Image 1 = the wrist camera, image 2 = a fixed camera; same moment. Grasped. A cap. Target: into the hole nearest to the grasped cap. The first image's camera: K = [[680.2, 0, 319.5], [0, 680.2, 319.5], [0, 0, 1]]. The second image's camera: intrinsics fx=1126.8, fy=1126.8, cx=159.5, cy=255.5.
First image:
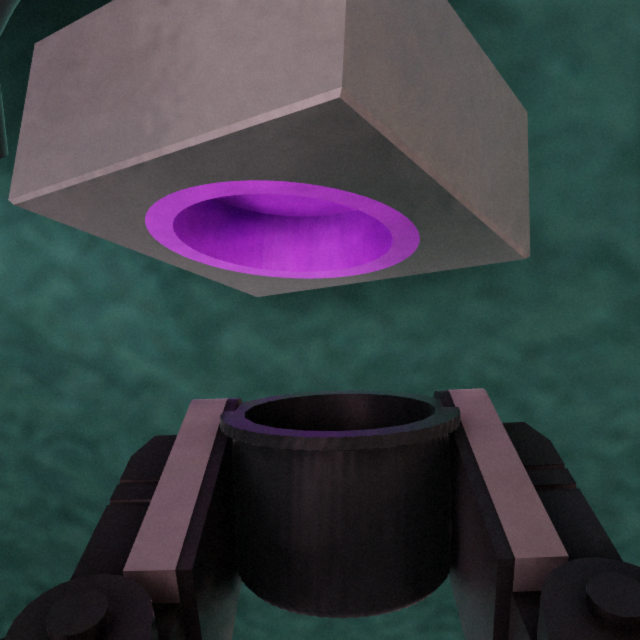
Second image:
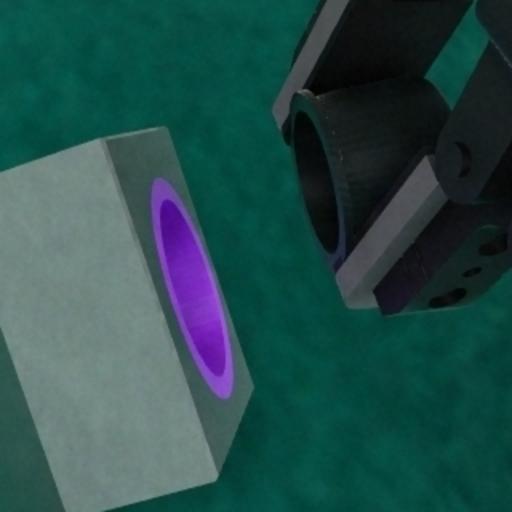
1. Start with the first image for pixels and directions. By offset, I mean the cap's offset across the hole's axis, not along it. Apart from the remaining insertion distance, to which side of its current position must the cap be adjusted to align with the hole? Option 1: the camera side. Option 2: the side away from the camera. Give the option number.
2
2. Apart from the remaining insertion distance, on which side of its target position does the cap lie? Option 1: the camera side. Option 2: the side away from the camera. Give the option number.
1
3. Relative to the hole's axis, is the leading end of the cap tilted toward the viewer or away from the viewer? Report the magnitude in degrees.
toward, 16.6°
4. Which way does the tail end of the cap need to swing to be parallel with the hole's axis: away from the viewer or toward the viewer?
toward
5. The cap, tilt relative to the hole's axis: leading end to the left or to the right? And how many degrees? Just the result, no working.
left, 5.0°
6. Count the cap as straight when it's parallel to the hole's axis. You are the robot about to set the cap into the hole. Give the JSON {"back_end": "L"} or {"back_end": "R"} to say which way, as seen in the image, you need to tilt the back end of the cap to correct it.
{"back_end": "L"}
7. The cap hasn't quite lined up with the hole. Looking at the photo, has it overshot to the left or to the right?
It has overshot to the right.
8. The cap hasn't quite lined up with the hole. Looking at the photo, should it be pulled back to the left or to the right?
It should be pulled back to the left.
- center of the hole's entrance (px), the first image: x=283, y=238
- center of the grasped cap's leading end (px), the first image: x=339, y=409
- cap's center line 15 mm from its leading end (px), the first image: x=342, y=520
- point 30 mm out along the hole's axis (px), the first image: x=269, y=440
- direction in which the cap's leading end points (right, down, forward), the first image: [-0.03, -1.00, -0.06]
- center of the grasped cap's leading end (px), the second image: x=315, y=182
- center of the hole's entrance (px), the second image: x=194, y=287
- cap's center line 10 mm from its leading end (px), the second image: x=371, y=169
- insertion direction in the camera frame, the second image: [-0.93, 0.29, 0.22]
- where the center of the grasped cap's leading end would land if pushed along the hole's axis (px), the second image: x=175, y=227
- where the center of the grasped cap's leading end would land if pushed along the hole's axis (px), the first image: x=347, y=228
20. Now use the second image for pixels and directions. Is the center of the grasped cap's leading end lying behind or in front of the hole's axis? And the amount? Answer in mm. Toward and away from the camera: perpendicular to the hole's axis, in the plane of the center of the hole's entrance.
0 mm
